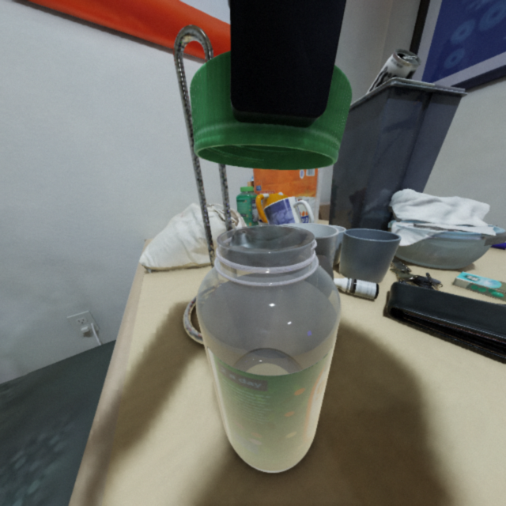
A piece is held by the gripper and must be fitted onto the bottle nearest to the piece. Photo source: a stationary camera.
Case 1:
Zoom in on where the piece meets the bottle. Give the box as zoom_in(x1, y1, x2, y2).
zoom_in(140, 70, 390, 320)
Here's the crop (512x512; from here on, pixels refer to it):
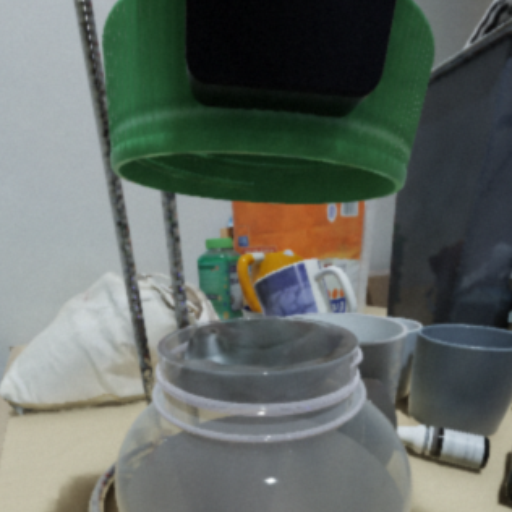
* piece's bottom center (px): (254,187)
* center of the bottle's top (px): (254,336)
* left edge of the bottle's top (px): (159,339)
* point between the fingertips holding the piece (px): (251,187)
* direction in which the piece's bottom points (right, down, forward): [-0.06, 0.92, 0.40]
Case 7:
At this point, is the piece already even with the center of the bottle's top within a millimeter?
no
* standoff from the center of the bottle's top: 3.29 cm
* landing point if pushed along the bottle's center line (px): (257,333)
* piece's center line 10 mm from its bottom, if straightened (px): (253,131)
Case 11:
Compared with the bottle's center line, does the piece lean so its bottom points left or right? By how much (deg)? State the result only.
left, 6°
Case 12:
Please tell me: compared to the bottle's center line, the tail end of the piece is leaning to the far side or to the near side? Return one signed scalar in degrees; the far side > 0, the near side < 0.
-1
